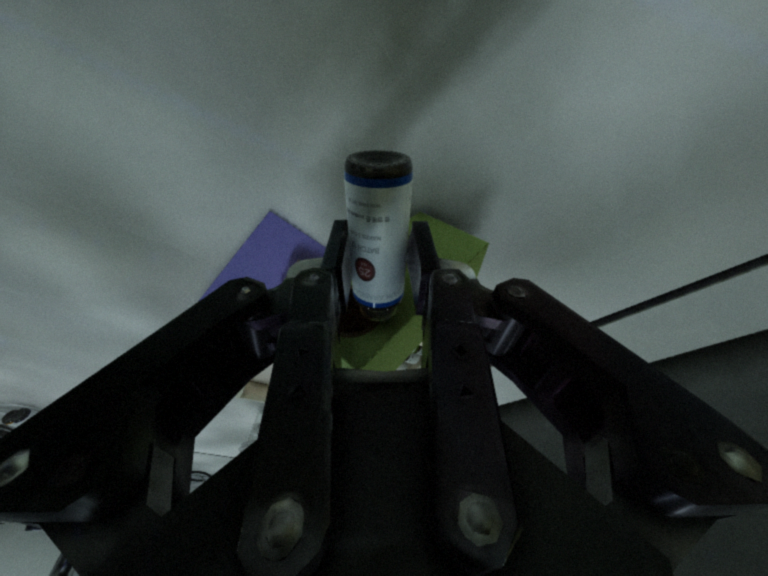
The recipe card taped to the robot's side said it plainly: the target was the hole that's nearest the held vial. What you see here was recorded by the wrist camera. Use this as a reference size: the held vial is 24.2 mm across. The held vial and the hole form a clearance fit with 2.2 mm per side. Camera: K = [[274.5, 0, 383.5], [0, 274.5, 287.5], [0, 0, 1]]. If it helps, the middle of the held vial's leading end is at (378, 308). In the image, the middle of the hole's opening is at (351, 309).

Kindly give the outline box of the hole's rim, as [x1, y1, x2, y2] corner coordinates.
[323, 289, 378, 332]

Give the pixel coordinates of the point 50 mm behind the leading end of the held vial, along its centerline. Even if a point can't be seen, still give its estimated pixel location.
(378, 213)

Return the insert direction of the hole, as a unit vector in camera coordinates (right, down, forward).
[0.00, 0.67, 0.74]

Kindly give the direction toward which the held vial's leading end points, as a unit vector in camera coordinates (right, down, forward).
[-0.01, 0.78, 0.63]

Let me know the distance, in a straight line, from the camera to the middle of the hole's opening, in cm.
14.4 cm

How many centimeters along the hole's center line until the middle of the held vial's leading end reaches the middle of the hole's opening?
0.47 cm

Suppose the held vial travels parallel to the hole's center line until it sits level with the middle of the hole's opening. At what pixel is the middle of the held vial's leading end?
(378, 313)

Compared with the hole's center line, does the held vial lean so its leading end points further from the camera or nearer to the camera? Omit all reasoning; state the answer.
Nearer

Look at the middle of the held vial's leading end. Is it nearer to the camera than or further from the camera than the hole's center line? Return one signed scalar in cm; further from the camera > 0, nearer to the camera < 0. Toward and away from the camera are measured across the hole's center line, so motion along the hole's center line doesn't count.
-0.45

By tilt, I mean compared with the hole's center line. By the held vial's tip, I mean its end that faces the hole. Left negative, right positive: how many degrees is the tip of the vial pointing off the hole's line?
-2°

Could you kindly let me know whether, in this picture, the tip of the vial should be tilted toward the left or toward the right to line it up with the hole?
The tip should be tilted toward the right.
